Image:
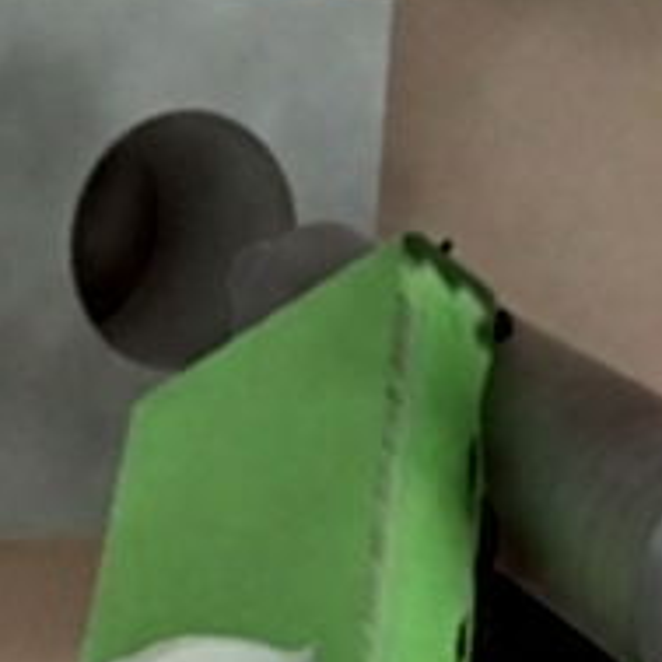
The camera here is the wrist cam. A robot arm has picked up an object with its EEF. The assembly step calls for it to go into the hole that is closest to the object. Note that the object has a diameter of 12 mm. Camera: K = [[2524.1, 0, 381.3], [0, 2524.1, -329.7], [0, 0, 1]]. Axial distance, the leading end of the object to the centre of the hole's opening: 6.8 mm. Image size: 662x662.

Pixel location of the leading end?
(259, 276)
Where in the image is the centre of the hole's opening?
(186, 240)
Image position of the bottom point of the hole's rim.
(163, 372)
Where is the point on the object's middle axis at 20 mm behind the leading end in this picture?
(386, 357)
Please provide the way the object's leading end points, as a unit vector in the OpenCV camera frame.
[-0.42, -0.03, 0.90]
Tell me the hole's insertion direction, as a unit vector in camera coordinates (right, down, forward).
[-0.54, 0.11, 0.83]
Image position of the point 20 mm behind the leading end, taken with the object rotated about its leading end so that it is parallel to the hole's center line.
(424, 304)
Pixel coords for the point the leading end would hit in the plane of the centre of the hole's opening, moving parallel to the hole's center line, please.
(210, 268)
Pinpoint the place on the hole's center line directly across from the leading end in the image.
(234, 247)
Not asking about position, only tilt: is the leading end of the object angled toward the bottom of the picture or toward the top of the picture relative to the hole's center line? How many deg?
10° up
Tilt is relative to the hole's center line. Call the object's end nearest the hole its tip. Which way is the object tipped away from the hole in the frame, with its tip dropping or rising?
rising
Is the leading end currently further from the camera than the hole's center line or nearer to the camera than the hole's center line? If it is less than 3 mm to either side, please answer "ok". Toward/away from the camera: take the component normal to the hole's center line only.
ok
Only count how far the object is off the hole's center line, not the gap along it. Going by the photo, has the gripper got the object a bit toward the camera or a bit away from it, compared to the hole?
A bit away from the camera, 2.3 mm.
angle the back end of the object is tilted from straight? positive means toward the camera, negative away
+6°
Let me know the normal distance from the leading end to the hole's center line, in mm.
2.8
